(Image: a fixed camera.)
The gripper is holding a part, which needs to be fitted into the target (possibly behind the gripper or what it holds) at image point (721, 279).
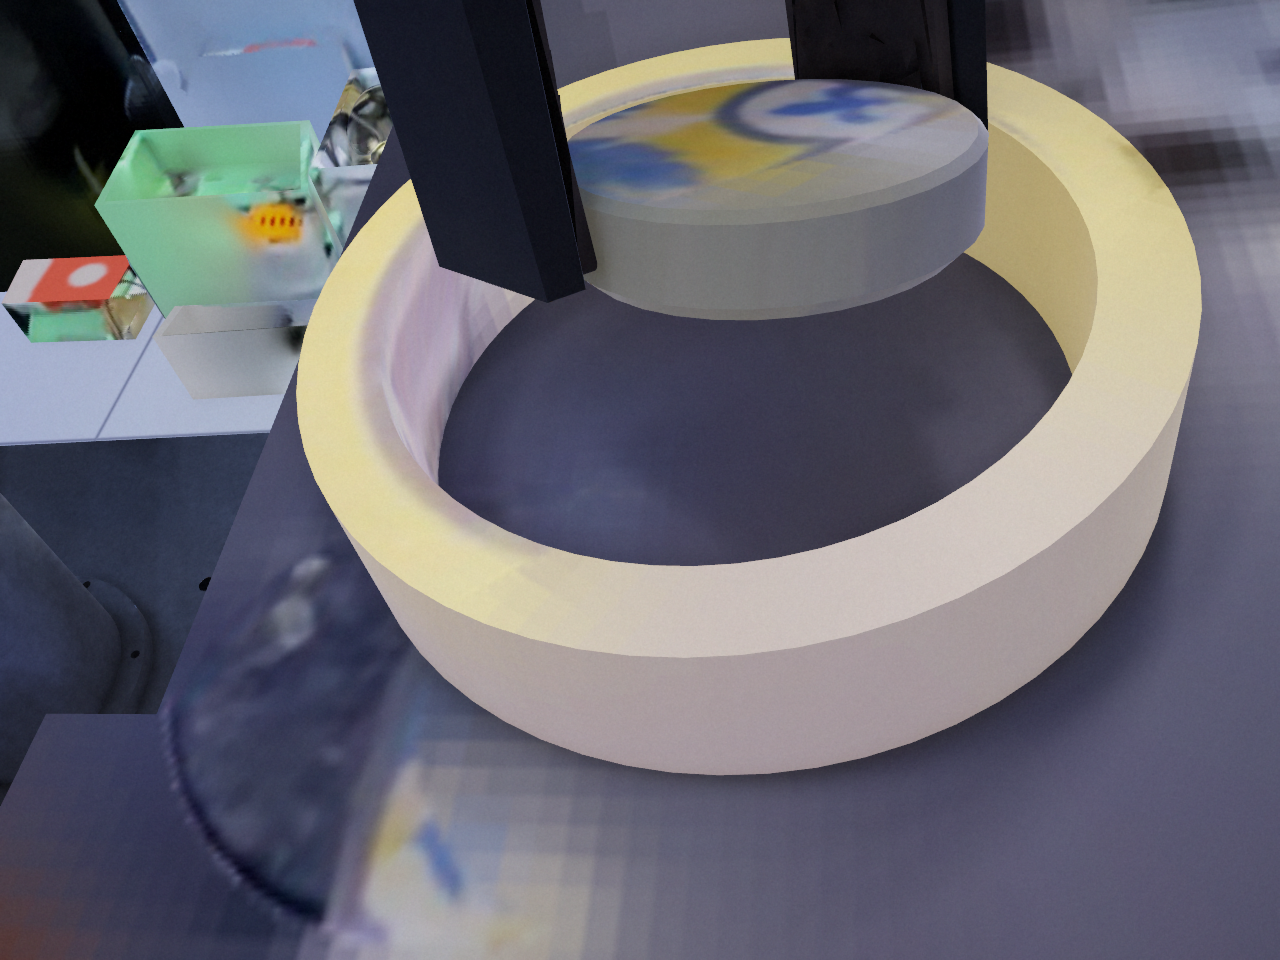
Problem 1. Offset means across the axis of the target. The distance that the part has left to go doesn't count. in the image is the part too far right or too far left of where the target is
too far right

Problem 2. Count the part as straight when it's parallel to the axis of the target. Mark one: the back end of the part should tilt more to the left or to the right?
left

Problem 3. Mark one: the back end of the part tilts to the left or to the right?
right

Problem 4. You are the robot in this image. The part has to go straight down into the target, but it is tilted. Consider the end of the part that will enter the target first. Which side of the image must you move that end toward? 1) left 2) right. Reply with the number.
2

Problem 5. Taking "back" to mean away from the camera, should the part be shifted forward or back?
back

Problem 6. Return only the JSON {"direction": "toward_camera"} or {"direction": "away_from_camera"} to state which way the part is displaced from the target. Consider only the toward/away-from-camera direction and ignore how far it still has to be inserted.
{"direction": "toward_camera"}

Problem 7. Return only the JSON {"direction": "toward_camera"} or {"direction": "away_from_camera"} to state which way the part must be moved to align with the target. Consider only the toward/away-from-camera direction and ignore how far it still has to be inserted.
{"direction": "away_from_camera"}

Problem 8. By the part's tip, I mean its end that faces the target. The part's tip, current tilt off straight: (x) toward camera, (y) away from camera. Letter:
x

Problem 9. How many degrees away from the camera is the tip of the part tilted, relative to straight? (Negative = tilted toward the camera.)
-17°
